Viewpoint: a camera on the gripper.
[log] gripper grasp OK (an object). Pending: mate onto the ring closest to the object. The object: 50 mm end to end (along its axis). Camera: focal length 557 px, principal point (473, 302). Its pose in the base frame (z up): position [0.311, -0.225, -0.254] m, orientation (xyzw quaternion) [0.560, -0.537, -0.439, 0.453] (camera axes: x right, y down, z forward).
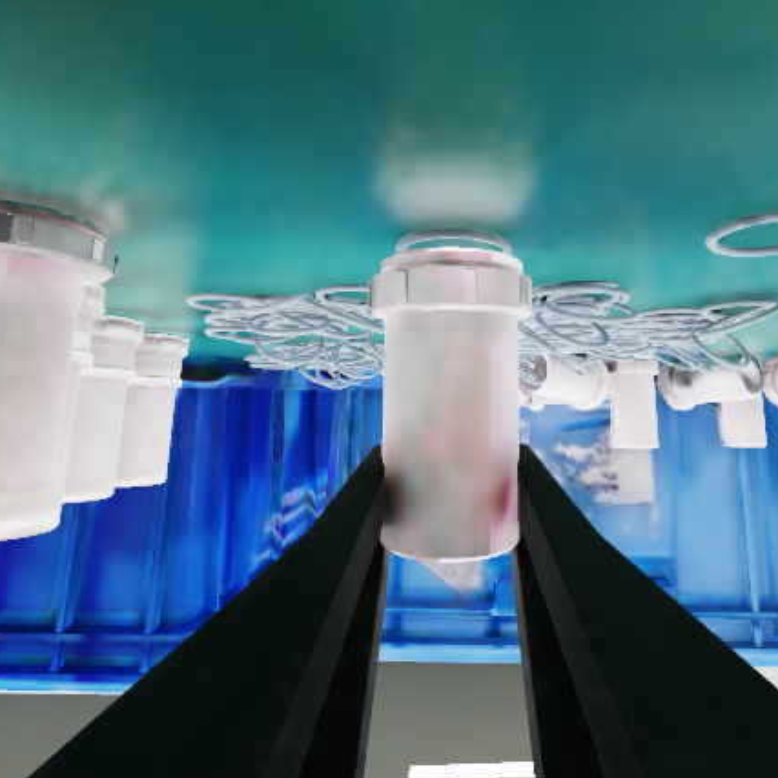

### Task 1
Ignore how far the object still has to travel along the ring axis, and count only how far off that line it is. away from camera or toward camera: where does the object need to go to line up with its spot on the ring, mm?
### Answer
away from camera, 9.9 mm

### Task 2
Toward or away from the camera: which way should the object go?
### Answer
Away from the camera

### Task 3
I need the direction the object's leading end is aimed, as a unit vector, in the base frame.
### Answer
[0.07, 0.01, -1.00]

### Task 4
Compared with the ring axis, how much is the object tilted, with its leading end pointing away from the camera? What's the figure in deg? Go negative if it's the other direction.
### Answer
-4.3

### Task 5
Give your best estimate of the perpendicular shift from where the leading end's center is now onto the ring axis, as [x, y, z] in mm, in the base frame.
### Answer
[-9.9, -0.3, 0.0]
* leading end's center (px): (452, 262)
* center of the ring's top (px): (453, 254)
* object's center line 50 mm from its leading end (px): (450, 538)
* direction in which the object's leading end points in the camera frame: [0.00, -0.99, 0.13]
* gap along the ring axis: 4.6 mm
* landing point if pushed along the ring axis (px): (452, 239)
